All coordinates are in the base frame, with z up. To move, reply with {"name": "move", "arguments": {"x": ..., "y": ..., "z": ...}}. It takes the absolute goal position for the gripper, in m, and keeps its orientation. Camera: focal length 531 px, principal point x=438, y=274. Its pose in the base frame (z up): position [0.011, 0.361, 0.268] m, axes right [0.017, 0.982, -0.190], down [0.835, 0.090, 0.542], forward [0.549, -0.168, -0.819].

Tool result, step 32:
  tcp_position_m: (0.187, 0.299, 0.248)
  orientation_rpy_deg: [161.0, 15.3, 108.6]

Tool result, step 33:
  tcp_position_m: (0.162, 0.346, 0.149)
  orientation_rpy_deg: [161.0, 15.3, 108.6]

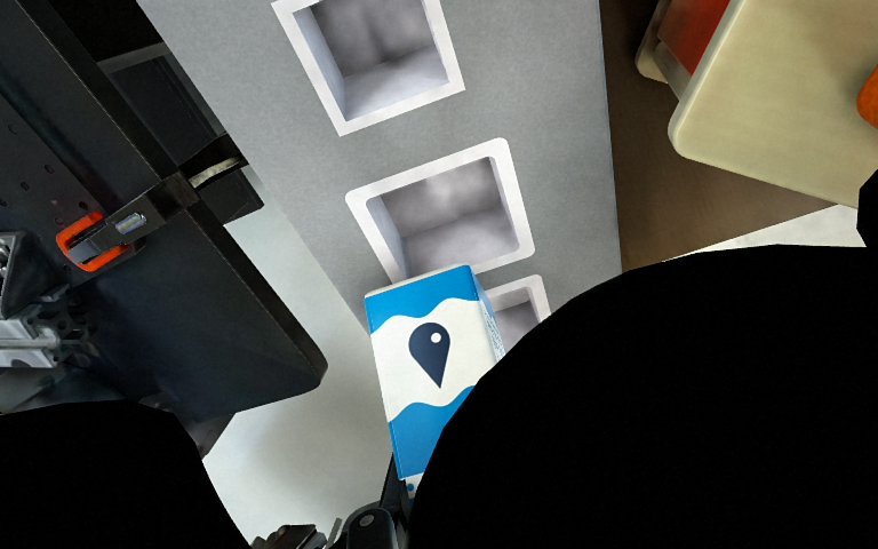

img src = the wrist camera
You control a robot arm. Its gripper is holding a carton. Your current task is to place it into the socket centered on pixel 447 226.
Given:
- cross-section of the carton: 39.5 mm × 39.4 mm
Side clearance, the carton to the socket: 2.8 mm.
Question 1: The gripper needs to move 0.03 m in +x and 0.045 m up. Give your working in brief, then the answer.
Now at (0.162, 0.346, 0.149)
Move by (0.030, 0.000, 0.045)
x: 0.162 + 0.030 = 0.192
y: 0.346 + 0.000 = 0.346
z: 0.149 + 0.045 = 0.194
=> {"name": "move", "arguments": {"x": 0.192, "y": 0.346, "z": 0.194}}
